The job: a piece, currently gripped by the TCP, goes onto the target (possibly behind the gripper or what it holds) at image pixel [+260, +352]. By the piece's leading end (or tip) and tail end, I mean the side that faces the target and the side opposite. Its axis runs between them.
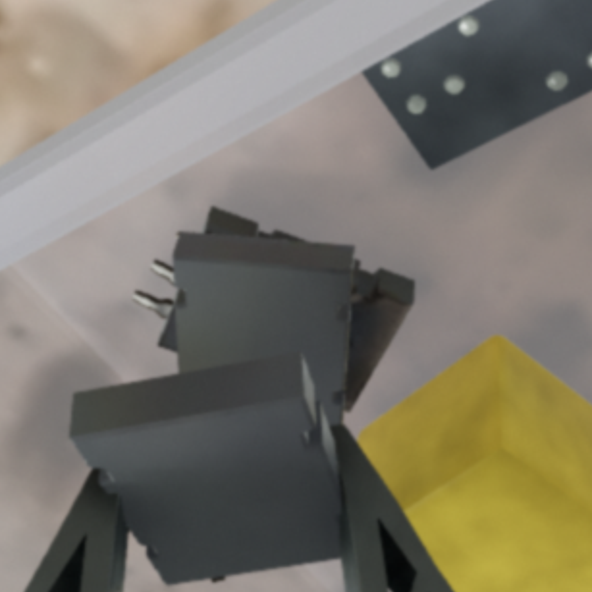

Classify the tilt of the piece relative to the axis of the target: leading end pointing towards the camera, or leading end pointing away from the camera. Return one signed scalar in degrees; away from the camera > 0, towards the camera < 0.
-8
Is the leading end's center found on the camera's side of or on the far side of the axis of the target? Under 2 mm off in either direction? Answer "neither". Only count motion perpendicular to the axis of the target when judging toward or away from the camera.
Camera's side
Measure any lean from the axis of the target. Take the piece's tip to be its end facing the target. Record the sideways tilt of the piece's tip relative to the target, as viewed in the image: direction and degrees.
Left, 10°
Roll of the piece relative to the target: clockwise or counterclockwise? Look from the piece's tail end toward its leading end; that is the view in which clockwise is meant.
Counterclockwise
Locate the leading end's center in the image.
[227, 454]
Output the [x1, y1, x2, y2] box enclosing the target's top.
[171, 256, 353, 439]
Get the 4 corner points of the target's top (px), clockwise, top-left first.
[171, 256], [353, 271], [341, 439], [179, 424]
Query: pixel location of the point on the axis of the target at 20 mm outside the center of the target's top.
[235, 484]
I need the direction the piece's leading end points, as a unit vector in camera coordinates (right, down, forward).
[-0.04, -0.73, 0.68]
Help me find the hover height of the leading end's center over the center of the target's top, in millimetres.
27.7 mm
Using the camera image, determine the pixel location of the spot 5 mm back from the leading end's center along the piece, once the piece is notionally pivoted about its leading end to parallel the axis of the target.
[218, 497]
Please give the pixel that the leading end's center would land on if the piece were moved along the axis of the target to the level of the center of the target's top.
[265, 266]
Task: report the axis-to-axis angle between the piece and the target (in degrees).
13°
